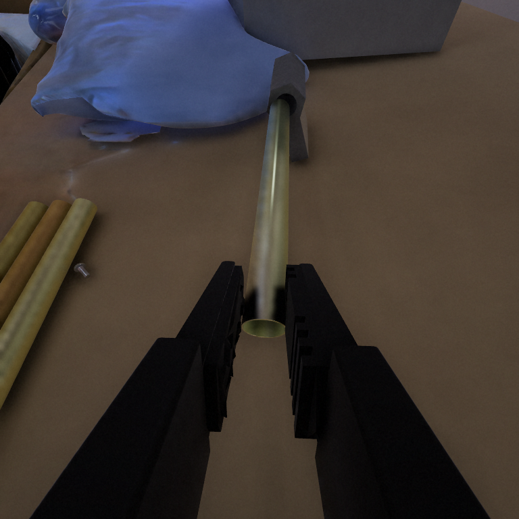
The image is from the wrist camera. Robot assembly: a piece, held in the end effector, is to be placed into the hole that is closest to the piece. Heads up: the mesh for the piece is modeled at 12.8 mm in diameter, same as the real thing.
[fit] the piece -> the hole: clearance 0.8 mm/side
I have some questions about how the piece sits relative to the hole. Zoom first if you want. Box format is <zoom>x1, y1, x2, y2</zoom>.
<zoom>230, 70, 330, 170</zoom>
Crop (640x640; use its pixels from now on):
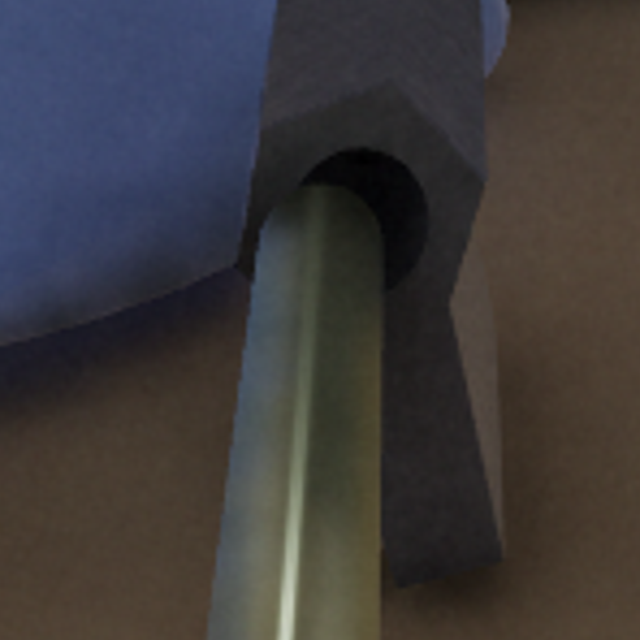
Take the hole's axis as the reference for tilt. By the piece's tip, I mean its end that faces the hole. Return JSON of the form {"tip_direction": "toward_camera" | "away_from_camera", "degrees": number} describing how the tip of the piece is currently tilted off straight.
{"tip_direction": "away_from_camera", "degrees": 4}
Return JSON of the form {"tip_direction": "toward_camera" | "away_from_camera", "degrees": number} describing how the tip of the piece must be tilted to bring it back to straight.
{"tip_direction": "toward_camera", "degrees": 4}
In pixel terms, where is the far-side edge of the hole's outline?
(351, 300)
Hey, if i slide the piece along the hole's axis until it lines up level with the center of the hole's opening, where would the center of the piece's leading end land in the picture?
(321, 243)
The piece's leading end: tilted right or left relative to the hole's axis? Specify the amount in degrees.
1° left
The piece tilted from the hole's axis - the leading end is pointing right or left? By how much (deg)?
1° left
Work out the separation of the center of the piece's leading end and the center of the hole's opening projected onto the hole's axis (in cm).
0.2
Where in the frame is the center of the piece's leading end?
(320, 254)
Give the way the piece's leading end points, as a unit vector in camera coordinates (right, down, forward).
[0.08, -0.78, 0.62]
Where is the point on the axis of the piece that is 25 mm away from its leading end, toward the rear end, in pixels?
(312, 364)
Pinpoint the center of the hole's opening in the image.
(357, 226)
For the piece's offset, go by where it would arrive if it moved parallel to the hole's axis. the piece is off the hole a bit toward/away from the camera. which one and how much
away, 2 mm
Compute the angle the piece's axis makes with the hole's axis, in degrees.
4
